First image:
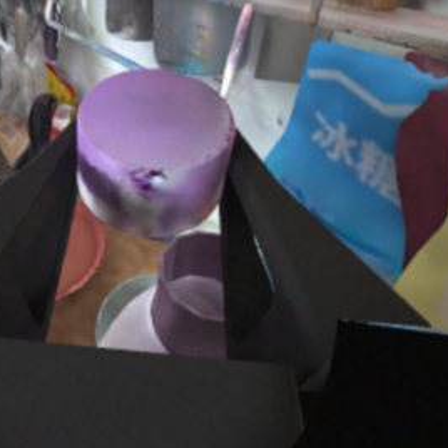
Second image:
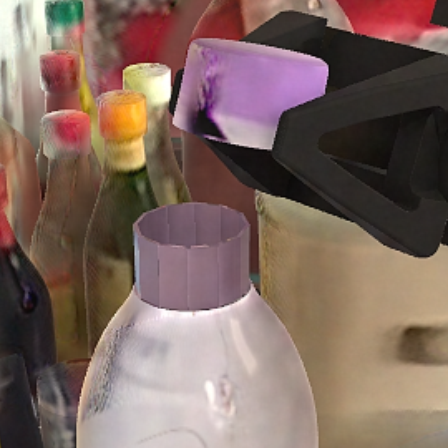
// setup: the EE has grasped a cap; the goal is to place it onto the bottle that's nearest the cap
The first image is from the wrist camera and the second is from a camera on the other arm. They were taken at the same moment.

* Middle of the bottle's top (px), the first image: [214, 270]
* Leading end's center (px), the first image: [150, 173]
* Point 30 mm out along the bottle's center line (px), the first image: [227, 207]
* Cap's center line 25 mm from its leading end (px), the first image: [156, 117]
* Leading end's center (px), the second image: [243, 135]
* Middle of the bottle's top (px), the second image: [191, 224]
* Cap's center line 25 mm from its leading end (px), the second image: [258, 60]
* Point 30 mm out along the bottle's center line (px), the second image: [189, 145]
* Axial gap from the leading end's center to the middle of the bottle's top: 41 mm
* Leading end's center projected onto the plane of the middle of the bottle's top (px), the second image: [243, 246]
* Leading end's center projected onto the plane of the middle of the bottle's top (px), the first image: [141, 261]

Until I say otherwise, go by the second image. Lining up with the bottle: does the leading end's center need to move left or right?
Left

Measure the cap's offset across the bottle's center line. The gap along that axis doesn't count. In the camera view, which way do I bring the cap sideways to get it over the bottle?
To the left

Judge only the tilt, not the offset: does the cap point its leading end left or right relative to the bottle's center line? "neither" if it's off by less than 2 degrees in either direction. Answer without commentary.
Left

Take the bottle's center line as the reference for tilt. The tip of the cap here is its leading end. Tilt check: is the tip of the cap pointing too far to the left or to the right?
left

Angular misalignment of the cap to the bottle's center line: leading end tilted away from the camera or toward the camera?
Toward

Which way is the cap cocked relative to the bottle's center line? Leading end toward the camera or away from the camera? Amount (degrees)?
Toward, 10.6 degrees

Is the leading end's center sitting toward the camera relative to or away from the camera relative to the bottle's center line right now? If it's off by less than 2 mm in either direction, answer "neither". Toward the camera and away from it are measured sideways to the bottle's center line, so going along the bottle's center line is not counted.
Toward

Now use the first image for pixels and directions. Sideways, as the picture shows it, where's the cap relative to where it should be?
Too far left

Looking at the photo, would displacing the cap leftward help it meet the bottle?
No
